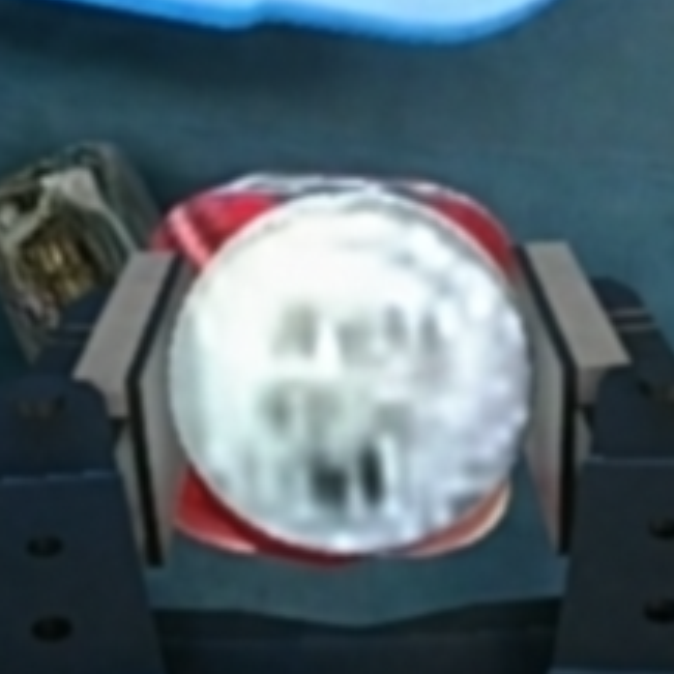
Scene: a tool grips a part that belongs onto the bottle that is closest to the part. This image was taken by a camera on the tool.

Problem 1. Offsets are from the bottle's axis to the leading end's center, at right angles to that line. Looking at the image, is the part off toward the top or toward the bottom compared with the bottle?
It's off toward the top of the image.
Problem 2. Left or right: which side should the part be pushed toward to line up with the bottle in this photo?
left
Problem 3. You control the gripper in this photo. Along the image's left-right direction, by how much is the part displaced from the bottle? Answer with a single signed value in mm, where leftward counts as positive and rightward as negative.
-4.2 mm
